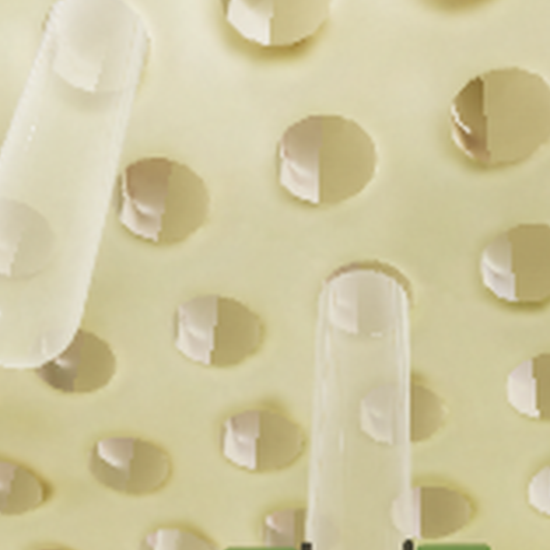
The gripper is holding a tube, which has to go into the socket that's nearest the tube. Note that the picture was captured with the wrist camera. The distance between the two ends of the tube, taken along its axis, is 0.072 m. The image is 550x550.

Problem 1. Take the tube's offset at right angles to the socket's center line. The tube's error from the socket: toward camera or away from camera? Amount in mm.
Toward camera, 1.9 mm.
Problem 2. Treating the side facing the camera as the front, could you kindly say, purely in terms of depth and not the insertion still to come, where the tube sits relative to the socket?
In front of it
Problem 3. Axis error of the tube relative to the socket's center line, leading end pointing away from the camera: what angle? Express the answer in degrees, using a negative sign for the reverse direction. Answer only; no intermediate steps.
0
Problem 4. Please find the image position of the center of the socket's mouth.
[366, 298]
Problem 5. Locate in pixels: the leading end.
[363, 303]
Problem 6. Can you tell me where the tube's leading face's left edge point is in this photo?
[318, 303]
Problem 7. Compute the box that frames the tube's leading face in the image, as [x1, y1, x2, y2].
[319, 267, 407, 337]
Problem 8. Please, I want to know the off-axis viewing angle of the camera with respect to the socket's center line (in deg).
39°
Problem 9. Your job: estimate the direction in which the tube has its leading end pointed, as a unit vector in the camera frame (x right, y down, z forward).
[0.07, -0.74, 0.67]
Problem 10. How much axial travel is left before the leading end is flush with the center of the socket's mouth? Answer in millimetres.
3.4 mm
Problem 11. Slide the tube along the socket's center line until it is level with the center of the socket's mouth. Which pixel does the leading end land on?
[363, 286]
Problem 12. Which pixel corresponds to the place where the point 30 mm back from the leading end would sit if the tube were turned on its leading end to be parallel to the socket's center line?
[360, 475]
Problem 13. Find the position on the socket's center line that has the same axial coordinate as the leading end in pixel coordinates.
[366, 315]
